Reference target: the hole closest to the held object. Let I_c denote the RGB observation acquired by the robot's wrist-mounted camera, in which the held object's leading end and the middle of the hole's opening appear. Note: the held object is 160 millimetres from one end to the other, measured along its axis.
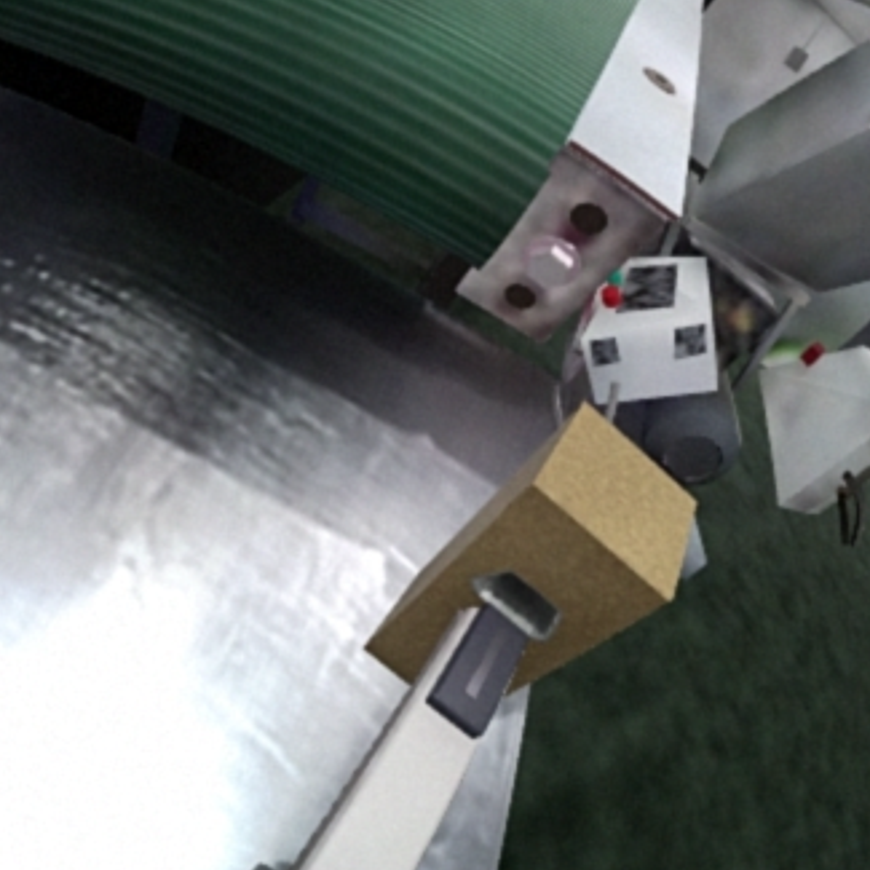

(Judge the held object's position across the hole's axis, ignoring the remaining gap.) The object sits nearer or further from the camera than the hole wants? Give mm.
Further, 5 mm.
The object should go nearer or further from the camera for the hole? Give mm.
Nearer, 5 mm.
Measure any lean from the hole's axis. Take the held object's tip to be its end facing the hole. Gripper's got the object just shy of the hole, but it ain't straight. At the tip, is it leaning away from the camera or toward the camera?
Away
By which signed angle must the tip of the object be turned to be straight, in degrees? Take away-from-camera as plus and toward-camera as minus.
-7.2°
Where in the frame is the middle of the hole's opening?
[519, 603]
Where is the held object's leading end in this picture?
[497, 626]
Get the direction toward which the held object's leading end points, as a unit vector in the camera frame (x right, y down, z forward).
[0.37, -0.46, 0.80]
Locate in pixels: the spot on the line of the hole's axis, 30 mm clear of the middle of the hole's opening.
[456, 715]
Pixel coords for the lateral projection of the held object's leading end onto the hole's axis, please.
[511, 616]
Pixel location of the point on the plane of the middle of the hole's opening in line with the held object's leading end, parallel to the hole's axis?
[504, 613]
